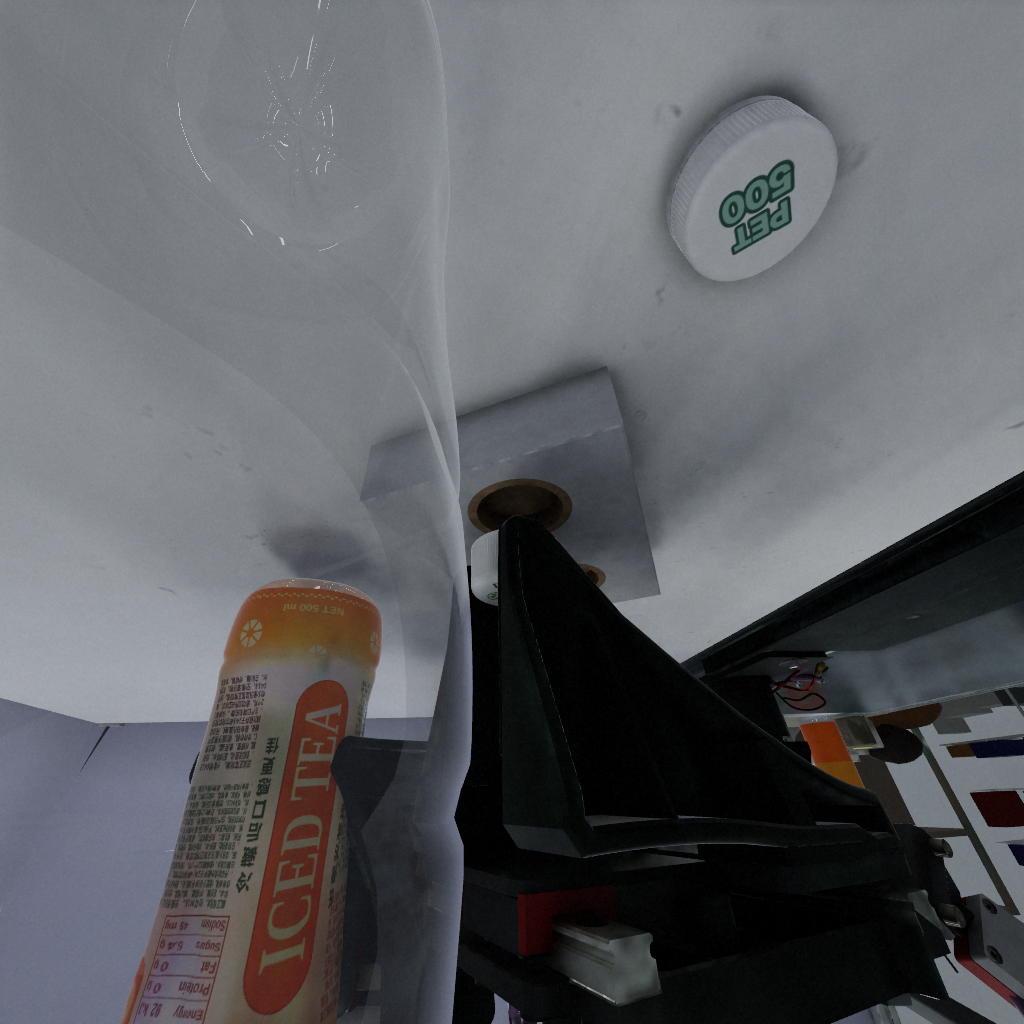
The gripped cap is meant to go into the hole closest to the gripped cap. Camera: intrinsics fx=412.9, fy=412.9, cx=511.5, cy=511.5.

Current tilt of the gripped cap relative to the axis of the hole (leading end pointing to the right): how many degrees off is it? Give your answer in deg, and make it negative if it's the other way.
1

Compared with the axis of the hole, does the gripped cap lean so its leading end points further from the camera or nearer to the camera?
Nearer

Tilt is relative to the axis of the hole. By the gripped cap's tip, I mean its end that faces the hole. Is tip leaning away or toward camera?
toward
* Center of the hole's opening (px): (520, 512)
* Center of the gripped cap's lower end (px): (515, 550)
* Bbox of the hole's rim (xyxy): [477, 485, 563, 534]
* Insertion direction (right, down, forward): [-0.04, -0.82, 0.58]
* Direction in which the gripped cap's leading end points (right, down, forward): [-0.03, -0.83, 0.55]
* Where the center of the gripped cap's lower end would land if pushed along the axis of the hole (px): (513, 512)
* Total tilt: 2°
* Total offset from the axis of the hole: 2.4 mm
